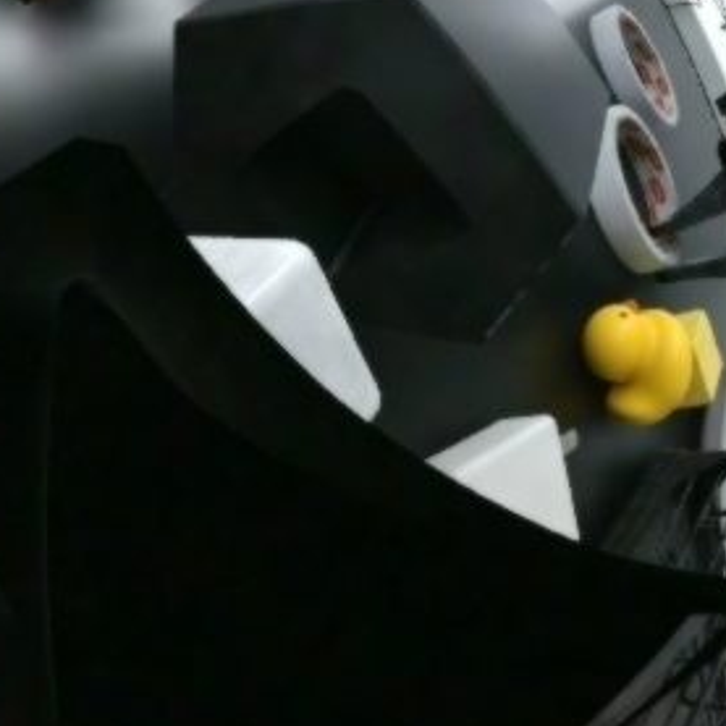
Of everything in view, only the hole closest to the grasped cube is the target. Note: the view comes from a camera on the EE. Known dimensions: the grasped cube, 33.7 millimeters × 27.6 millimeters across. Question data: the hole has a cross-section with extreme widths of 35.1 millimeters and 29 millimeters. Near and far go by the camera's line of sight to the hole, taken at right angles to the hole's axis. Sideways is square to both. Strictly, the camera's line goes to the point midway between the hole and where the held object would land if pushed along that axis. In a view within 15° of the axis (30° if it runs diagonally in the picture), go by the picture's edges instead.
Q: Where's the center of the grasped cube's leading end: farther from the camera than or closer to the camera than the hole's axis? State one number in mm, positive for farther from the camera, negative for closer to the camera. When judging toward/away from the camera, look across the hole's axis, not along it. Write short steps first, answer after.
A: Leading end at (266, 310), hole at (341, 197)
Gap along the axis ≈ 24.3 mm
Pushed straight in, it lands at (341, 199)
Its miss has a component of 1.7 px farther from the camera
Scale that way ≈ 4.08 px/mm
Offset = 1.7 / 4.08 = 0.4 mm
So: 0.4

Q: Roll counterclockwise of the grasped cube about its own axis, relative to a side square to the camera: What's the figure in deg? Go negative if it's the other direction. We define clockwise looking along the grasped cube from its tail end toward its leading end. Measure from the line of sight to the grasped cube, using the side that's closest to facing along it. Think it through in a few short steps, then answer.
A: Across its leading end, its midline runs from (223, 230) to (304, 378)
Square to the camera, that would run from (198, 243) to (335, 376)
So it's rolled about 33° clockwise
So: -33

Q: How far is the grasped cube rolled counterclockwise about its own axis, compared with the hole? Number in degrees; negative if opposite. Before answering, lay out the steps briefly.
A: Across its leading end, its midline runs from (223, 230) to (304, 378)
Matched to the hole, that would run from (205, 235) to (324, 379)
So it's rolled about 20° clockwise
So: -20

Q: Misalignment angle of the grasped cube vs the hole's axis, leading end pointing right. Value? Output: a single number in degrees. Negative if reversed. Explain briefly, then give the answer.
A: Leading end at (266, 310)
10 mm back along its center line: (219, 359)
If it were straight, that would be at (229, 366)
The difference has a component of 12.5 px left
At about 7.66 px/mm, that's 12.5 / 7.66 = 1.6 mm
Its tail end leans asin(1.6 / 10) = 9° that way, so its leading end points right
So: 9
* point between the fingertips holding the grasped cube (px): (91, 449)
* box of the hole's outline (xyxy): [226, 78, 478, 283]
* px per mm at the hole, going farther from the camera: 4.1
